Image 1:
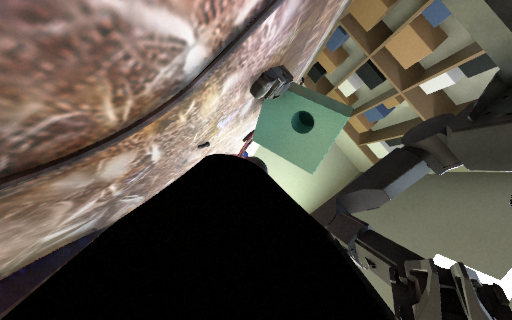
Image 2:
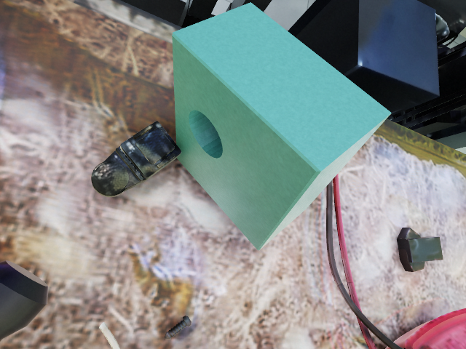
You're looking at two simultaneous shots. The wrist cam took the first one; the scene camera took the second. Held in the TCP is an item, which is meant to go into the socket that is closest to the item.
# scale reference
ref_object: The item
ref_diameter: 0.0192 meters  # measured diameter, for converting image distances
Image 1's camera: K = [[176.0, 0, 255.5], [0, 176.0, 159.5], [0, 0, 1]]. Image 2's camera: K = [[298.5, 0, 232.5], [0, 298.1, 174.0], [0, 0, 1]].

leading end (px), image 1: (258, 164)
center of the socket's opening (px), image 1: (302, 122)
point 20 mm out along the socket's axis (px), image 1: (294, 129)
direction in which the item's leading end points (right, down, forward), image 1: [0.59, -0.64, 0.49]
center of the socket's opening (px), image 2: (205, 134)
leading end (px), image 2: (27, 273)
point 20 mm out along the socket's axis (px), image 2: (161, 160)
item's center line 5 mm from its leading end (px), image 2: (13, 289)
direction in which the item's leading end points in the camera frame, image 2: [0.49, -0.74, 0.45]
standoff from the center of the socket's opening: 71.1 mm
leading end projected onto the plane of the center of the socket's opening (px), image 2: (218, 152)
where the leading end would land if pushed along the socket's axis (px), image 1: (296, 129)
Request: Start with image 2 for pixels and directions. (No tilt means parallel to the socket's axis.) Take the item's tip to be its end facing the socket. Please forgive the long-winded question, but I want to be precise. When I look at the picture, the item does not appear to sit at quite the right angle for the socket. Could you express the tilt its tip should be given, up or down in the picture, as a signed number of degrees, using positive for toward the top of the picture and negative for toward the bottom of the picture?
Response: -18°
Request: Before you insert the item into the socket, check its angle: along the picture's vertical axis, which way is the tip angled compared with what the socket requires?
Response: Up
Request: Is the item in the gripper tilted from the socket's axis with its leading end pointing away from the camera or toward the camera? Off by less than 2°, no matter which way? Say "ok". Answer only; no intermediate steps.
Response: away
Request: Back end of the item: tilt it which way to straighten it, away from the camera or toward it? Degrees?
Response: Away from the camera, 7°
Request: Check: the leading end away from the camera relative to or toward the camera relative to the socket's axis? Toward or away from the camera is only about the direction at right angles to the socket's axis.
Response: toward
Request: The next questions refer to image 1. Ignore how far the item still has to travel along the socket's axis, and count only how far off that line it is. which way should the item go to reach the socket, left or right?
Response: right
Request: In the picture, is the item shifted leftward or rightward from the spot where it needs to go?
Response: It's shifted leftward.
